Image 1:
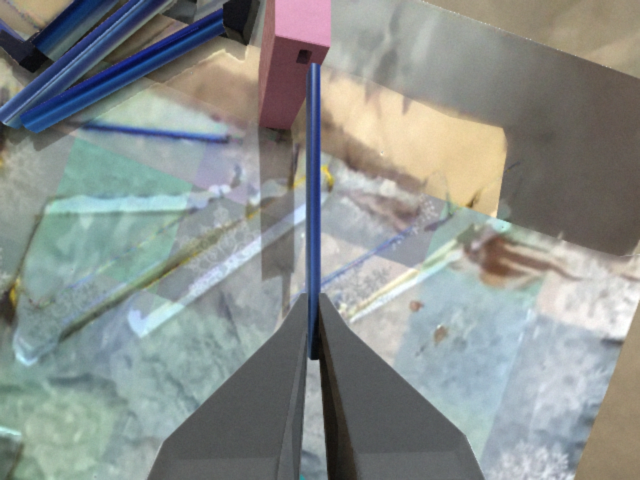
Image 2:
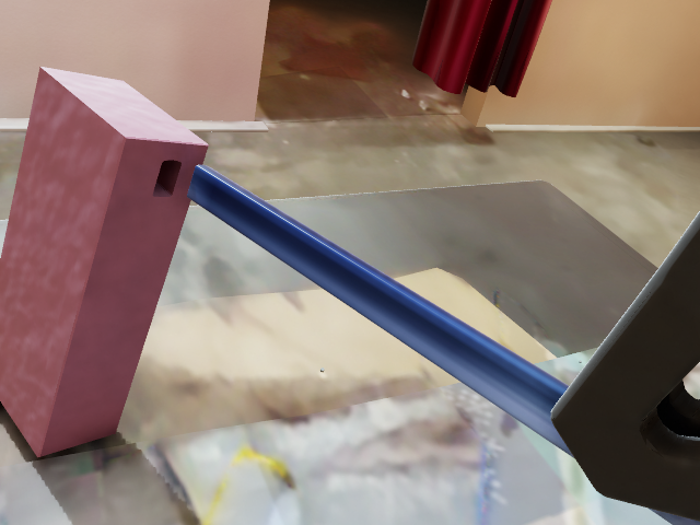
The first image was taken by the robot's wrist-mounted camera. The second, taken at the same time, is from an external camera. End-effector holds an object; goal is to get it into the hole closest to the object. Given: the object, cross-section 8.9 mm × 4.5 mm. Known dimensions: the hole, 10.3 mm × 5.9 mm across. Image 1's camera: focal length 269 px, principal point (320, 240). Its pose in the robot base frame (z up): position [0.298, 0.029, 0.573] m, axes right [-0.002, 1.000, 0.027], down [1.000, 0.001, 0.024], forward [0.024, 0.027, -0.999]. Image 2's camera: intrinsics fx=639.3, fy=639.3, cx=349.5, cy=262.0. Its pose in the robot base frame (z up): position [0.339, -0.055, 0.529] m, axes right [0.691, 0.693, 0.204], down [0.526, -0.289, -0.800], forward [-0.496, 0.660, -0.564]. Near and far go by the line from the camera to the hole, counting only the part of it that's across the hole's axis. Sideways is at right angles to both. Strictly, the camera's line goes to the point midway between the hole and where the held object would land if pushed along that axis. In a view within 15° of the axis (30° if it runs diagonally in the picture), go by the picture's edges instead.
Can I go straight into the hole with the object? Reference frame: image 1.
Not yet. Tilt the object's rear end 6 degrees away from the camera, pivoting on its leading end. Roll it 3 degrees counterclockwise, as seen from its rear end. Move the object 4.3 mm left and 1.9 mm away from the camera. Then push it straight in.
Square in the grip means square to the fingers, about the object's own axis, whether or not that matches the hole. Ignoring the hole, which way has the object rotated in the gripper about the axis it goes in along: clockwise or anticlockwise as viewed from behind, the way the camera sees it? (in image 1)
clockwise
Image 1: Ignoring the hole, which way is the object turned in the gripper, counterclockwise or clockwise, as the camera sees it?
It's turned clockwise in the gripper.
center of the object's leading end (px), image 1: (313, 69)
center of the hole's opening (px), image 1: (304, 57)
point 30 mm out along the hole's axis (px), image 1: (303, 122)
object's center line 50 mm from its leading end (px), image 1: (313, 176)
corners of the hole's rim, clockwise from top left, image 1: (300, 48), (312, 51), (307, 64), (295, 62)
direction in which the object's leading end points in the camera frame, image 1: [0.00, -1.00, 0.08]
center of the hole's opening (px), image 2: (167, 178)
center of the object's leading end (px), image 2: (198, 181)
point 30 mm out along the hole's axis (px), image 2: (239, 239)
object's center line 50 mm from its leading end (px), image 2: (338, 271)
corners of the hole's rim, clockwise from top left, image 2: (163, 159), (182, 160), (171, 196), (151, 196)
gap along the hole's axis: 6.8 mm
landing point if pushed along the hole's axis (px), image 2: (182, 168)
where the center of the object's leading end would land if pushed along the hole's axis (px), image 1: (313, 54)
